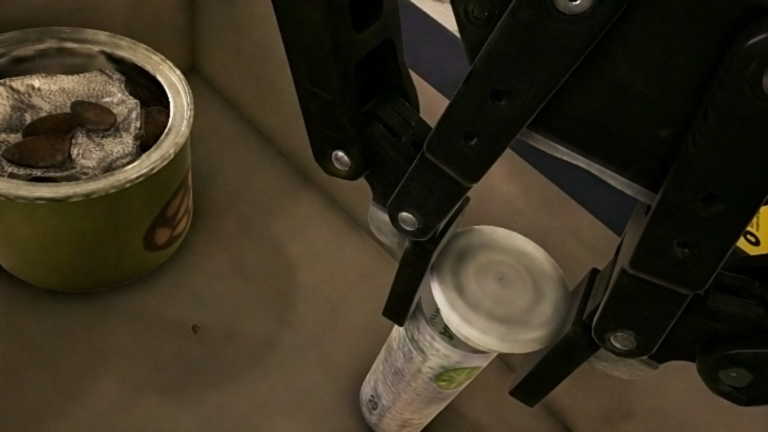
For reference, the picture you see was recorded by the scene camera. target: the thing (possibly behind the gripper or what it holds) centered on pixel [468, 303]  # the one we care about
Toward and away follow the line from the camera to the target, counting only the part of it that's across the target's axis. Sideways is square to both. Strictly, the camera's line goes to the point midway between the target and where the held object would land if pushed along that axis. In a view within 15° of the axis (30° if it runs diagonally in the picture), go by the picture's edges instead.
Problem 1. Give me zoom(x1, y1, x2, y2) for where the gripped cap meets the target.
zoom(400, 202, 630, 432)
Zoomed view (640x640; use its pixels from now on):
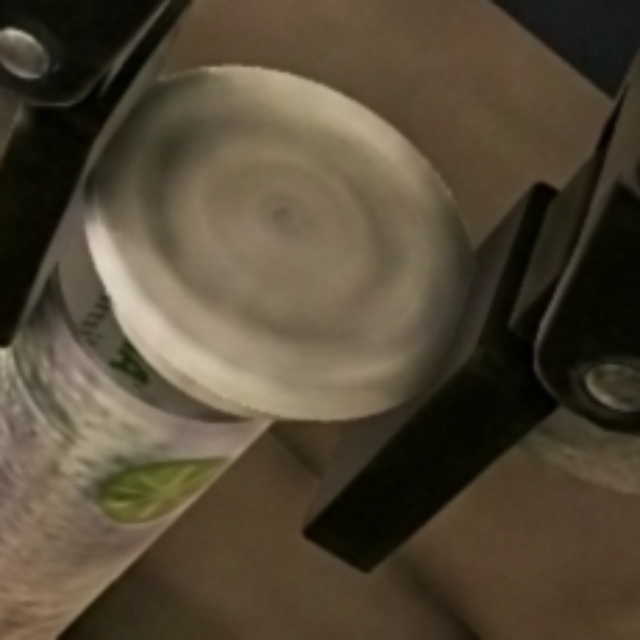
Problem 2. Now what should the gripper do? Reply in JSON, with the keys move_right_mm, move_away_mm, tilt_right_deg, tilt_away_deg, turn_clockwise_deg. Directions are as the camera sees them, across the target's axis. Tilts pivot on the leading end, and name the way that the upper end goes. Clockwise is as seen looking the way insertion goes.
{"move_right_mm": -4.1, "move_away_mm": 3.8, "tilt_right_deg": 4, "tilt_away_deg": 0, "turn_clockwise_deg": 0}
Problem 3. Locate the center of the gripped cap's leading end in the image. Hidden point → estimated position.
x=245, y=282
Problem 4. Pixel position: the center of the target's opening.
x=191, y=281
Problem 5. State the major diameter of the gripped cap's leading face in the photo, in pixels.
306 px
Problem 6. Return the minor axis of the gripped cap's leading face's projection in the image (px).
233 px
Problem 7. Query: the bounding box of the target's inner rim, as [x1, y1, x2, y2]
[56, 165, 321, 413]
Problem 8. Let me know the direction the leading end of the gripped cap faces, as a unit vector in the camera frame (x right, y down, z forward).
[-0.18, 0.64, 0.74]
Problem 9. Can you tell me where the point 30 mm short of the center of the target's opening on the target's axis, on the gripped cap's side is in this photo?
x=318, y=111
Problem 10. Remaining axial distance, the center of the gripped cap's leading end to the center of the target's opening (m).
0.0101 m
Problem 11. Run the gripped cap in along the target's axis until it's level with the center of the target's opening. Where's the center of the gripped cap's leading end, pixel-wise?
x=205, y=332
